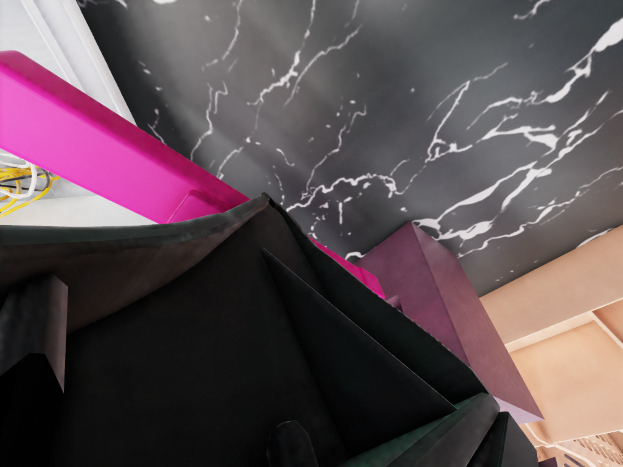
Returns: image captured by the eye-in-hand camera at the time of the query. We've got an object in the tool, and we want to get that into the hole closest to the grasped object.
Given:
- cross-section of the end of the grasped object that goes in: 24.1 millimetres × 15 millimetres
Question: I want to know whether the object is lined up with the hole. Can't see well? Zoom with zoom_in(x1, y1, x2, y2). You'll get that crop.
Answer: zoom_in(310, 240, 430, 360)
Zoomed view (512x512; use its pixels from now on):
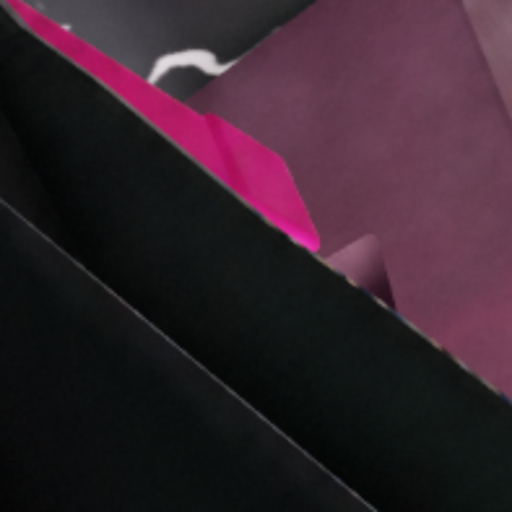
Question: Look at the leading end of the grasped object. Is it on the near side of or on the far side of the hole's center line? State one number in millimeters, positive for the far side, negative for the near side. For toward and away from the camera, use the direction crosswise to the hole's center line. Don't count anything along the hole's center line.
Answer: -2.0
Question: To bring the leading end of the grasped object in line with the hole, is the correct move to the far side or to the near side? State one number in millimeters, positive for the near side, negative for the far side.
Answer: -2.0
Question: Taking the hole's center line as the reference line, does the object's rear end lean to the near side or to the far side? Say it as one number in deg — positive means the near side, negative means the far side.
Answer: 9
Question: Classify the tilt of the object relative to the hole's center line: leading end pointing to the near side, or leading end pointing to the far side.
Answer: Far side
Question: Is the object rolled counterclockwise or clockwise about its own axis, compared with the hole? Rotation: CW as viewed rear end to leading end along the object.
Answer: Counterclockwise
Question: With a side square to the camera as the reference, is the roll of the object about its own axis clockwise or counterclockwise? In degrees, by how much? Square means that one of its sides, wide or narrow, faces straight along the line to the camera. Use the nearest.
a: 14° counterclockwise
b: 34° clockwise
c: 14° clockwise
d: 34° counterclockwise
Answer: b
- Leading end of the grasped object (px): (232, 251)
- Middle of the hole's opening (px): (309, 335)
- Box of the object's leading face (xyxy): [149, 155, 328, 350]
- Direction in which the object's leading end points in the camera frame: [0.72, 0.47, 0.51]
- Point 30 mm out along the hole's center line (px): (143, 249)
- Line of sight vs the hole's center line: 47°
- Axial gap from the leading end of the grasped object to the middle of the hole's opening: 19.1 mm
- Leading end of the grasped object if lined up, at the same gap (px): (206, 282)
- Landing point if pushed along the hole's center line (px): (334, 306)
